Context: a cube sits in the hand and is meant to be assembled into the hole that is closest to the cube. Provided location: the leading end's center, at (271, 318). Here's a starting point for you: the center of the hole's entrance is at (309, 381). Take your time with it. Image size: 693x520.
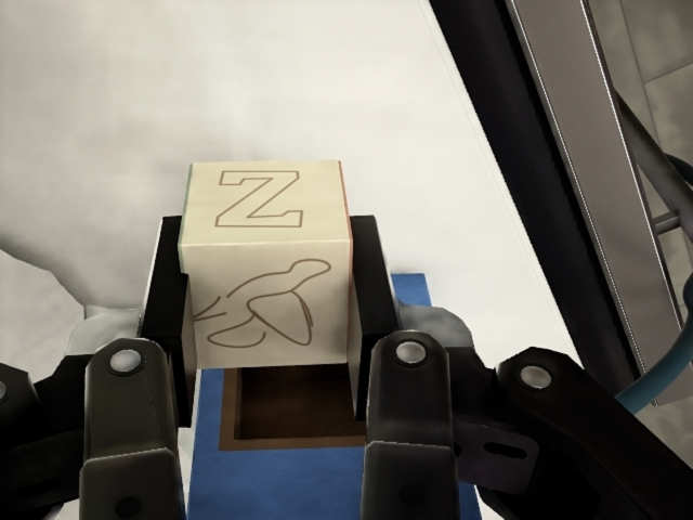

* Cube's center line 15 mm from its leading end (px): (268, 260)
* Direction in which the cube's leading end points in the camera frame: [-0.02, 0.81, 0.59]
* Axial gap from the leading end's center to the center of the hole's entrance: 32 mm
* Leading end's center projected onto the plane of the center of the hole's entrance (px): (274, 421)
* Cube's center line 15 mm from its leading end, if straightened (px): (269, 261)
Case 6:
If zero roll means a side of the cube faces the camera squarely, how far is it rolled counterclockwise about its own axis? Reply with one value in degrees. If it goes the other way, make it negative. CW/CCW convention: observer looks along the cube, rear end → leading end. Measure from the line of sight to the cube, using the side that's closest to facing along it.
-1.4
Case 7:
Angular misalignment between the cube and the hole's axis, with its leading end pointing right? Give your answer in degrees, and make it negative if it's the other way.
0.7
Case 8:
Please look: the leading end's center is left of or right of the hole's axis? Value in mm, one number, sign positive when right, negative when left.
-9
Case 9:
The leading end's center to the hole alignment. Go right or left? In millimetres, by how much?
Right, 9 mm
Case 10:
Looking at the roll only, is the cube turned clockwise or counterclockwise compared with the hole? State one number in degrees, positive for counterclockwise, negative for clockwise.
0.6
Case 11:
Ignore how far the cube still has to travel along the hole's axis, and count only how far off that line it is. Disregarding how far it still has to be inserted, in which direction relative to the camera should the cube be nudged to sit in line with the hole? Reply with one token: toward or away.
away
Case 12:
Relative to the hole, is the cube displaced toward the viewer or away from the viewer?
Toward the viewer
